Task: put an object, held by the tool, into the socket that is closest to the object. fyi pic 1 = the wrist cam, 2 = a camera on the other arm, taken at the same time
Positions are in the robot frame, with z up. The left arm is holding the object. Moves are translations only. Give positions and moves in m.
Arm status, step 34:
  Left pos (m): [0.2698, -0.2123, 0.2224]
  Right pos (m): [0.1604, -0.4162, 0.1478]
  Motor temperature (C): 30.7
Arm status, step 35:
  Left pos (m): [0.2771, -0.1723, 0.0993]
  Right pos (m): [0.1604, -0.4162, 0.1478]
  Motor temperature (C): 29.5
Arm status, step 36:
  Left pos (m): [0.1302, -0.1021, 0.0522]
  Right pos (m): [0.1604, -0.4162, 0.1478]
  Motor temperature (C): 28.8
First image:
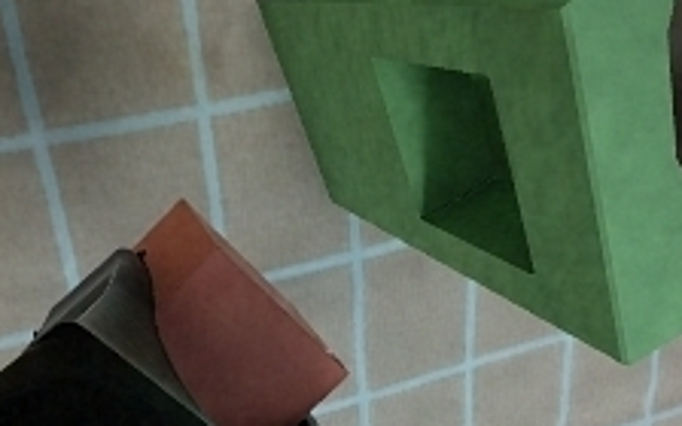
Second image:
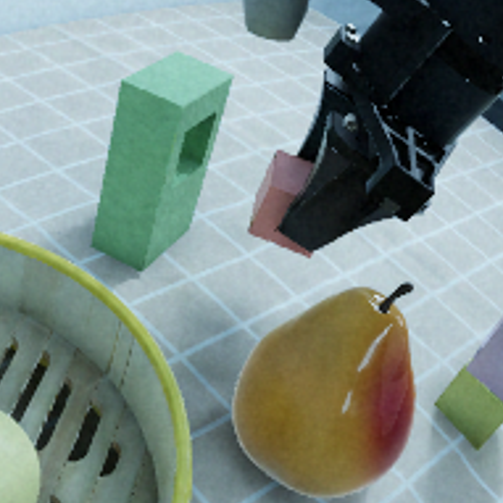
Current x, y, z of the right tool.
[0.1604, -0.4162, 0.1478]

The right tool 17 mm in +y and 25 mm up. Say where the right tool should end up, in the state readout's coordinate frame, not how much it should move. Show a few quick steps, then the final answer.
Now at [0.1604, -0.4162, 0.1478]
Move by [0.0000, 0.0170, 0.0250]
x: 0.1604 + 0.0000 = 0.1604
y: -0.4162 + 0.0170 = -0.3992
z: 0.1478 + 0.0250 = 0.1728
Answer: [0.1604, -0.3992, 0.1728]

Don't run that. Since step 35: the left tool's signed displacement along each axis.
[-0.1469, 0.0702, -0.0471]
